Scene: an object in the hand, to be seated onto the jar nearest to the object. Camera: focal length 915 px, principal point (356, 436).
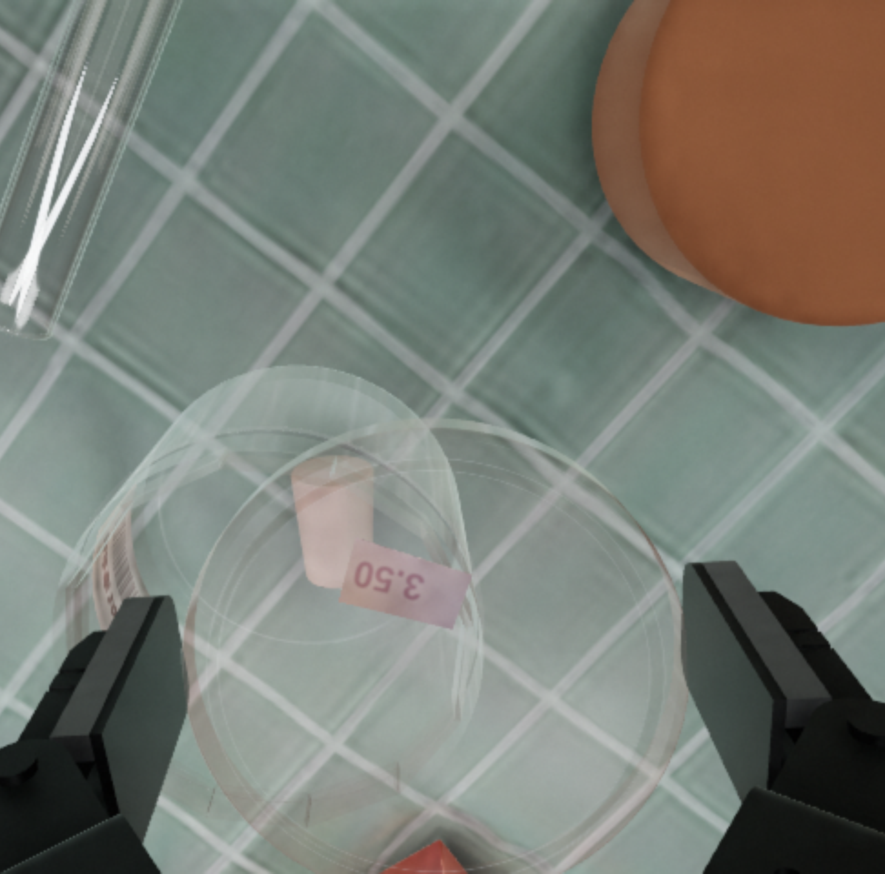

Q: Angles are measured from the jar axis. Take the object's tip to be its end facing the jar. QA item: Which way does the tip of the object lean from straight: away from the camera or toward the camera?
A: The tip leans 6.0° away from the camera.
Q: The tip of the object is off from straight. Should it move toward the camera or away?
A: toward
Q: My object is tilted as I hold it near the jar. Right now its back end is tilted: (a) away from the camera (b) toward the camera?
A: b
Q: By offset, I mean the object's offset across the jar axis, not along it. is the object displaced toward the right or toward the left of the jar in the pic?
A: toward the right
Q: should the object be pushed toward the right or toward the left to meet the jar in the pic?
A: toward the left
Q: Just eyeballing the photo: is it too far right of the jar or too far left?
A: It's too far right.
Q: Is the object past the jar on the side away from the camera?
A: No
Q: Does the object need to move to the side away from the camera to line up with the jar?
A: Yes
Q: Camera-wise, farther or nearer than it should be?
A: Nearer
